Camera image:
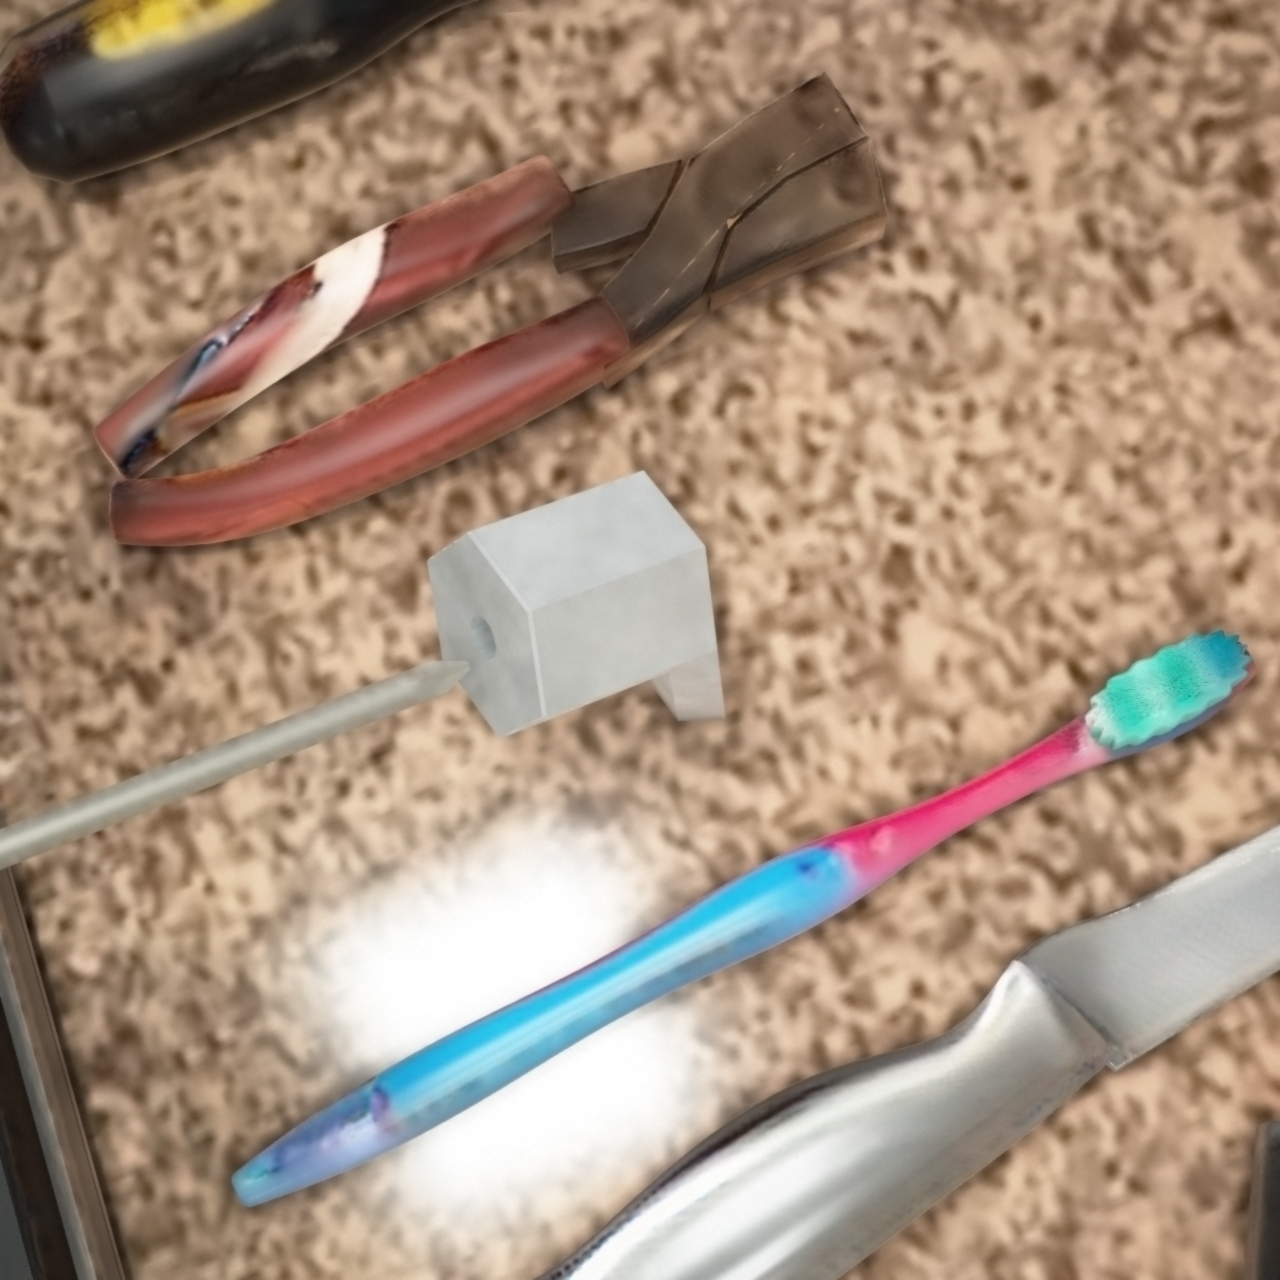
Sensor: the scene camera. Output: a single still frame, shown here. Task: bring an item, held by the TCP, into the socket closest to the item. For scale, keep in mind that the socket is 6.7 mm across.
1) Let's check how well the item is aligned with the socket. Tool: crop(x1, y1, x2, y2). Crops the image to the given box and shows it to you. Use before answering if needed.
crop(290, 540, 640, 890)
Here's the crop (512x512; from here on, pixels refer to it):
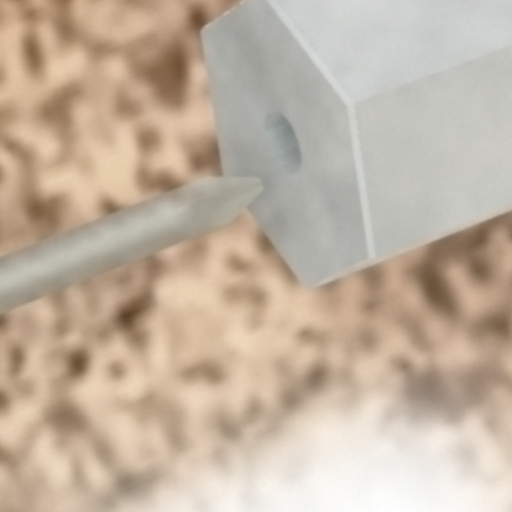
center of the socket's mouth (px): (283, 142)
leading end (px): (260, 182)
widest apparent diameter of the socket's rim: 68 px
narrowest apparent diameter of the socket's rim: 29 px
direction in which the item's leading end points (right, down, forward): [0.86, -0.35, 0.37]
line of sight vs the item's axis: 72°
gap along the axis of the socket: 4.8 mm
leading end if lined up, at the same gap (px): (240, 158)
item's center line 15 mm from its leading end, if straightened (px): (124, 234)
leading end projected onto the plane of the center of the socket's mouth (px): (302, 167)

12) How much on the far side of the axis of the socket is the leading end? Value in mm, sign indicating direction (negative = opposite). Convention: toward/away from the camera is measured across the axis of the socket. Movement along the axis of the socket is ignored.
-2.2

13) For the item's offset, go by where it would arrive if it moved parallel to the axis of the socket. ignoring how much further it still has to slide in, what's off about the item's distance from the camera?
it's too close

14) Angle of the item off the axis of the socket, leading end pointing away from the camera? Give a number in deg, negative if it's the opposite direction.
-7

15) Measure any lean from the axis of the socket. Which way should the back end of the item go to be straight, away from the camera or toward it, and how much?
Toward the camera, 7 degrees.

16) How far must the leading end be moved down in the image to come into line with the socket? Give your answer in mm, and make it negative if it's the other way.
-2.9

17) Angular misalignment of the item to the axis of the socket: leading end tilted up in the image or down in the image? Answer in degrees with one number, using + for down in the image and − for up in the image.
-1
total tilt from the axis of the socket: 7°
